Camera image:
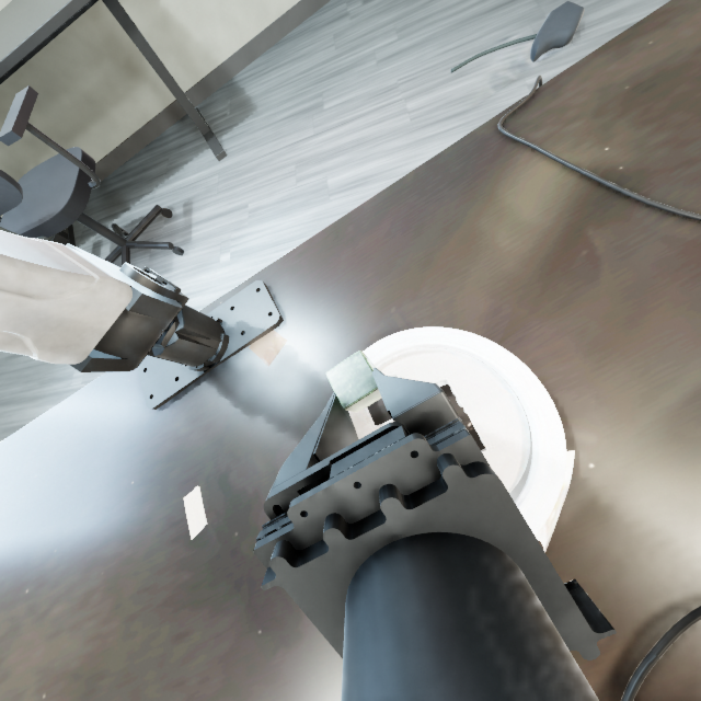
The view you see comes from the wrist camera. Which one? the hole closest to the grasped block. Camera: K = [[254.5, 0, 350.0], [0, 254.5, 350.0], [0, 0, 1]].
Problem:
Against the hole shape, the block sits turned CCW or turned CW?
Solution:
CCW
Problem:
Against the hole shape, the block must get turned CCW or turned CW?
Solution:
CW
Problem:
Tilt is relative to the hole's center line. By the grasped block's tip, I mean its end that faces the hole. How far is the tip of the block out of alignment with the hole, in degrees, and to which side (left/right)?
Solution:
4 degrees, right
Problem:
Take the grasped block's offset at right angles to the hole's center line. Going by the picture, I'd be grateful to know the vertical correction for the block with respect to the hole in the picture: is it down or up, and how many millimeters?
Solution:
Down, 6.4 mm
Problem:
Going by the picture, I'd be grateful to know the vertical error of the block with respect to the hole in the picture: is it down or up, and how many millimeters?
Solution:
Up, 6.4 mm
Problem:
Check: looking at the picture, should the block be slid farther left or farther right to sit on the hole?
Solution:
Farther right
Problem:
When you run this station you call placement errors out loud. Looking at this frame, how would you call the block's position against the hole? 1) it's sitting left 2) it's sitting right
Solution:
1
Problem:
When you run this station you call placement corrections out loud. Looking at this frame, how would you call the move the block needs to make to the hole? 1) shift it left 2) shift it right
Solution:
2
